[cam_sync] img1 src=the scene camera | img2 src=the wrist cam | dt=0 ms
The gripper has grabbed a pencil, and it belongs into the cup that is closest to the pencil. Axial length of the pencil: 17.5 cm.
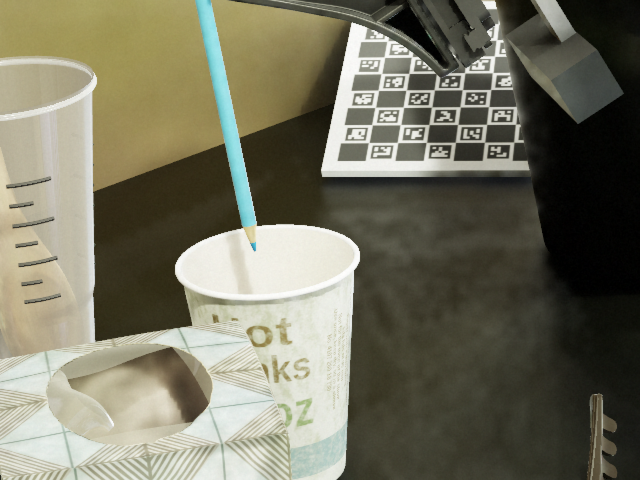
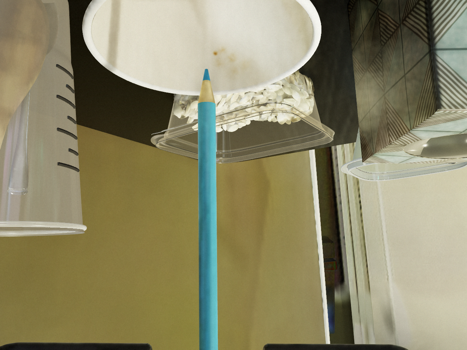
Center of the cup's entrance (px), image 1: (267,258)
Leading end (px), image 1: (255,251)
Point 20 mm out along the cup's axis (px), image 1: (263,220)
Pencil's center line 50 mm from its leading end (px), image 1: (234,155)
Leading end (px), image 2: (206,68)
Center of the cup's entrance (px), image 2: (204,50)
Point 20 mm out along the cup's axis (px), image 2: (205,99)
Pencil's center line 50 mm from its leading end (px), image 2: (207,193)
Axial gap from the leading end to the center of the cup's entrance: 4.7 mm
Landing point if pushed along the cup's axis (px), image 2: (206,57)
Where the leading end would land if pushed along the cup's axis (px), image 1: (255,260)
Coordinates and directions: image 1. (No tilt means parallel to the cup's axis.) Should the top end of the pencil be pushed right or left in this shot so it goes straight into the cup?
Right.
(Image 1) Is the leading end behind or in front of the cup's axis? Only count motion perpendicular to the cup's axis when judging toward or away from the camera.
In front
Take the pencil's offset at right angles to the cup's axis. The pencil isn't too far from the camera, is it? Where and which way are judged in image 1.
No, it isn't.
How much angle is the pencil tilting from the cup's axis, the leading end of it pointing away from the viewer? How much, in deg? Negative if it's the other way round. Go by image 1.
-0.4
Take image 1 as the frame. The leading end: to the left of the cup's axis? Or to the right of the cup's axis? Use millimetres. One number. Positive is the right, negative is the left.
-5.6
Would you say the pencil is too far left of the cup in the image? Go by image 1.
Yes
